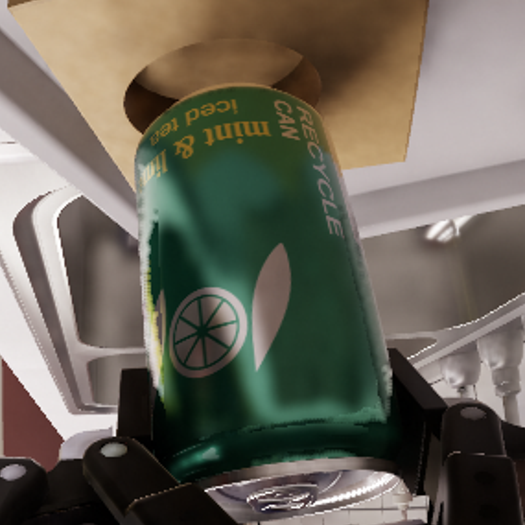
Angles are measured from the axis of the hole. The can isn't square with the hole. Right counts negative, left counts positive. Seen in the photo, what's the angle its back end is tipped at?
-2°
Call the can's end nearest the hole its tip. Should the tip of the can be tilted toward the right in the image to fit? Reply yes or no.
yes
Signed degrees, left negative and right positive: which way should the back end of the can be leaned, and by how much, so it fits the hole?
-2°
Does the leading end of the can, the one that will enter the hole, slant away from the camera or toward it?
away
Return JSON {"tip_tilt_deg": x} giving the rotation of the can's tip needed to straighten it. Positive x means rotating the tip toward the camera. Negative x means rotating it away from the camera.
{"tip_tilt_deg": 11}
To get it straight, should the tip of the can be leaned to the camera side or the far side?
Lean it 11° to the camera side.
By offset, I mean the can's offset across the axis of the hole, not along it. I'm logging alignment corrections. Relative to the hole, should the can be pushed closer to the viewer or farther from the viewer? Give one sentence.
It should be pushed closer to the viewer.
